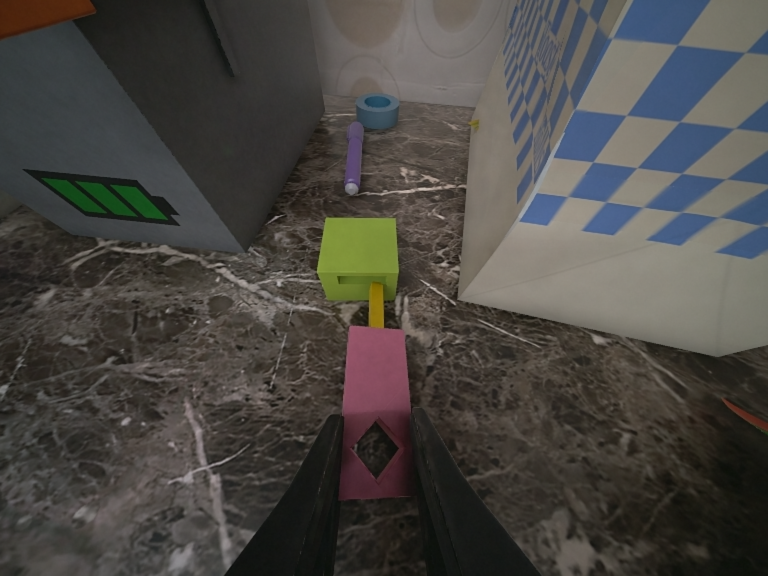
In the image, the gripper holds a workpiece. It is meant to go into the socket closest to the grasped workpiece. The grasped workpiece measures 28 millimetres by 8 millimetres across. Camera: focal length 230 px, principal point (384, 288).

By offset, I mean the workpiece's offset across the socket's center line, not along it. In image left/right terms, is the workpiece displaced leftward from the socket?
No
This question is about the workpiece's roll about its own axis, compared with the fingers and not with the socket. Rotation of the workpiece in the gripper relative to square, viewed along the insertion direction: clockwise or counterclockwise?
Clockwise
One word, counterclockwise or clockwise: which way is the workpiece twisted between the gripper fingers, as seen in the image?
clockwise
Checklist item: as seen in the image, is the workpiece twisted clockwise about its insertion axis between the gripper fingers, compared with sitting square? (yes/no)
Yes
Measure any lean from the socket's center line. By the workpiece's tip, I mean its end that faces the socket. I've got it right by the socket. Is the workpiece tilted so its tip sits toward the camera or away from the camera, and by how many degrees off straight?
Tip away from the camera, 6°
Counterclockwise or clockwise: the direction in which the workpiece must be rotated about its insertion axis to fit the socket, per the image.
counterclockwise
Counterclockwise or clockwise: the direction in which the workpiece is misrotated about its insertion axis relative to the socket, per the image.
clockwise
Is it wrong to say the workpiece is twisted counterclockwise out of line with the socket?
Yes
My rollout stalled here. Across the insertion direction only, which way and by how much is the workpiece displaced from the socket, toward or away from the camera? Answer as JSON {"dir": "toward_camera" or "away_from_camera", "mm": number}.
{"dir": "away_from_camera", "mm": 2}
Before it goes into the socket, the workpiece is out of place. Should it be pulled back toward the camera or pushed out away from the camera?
Pulled back
